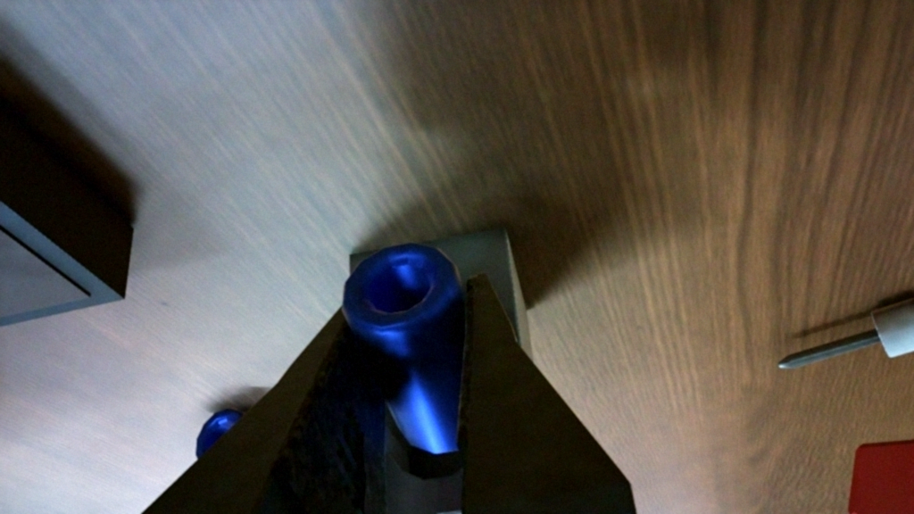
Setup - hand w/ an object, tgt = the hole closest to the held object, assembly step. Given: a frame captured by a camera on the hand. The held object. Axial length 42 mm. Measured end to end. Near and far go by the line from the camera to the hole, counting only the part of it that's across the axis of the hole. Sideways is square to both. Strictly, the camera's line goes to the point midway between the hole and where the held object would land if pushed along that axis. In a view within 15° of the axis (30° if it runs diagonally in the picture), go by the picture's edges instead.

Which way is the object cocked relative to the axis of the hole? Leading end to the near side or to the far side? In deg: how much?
13° to the near side
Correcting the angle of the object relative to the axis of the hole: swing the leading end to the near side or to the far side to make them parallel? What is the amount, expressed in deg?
13° to the far side
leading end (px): (448, 411)
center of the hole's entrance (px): (434, 427)
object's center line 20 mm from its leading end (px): (426, 355)
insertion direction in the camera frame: [0.18, 0.50, 0.84]
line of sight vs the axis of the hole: 23°
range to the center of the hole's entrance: 19.7 cm
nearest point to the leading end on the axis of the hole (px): (430, 421)
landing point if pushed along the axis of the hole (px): (451, 417)
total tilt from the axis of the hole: 14°
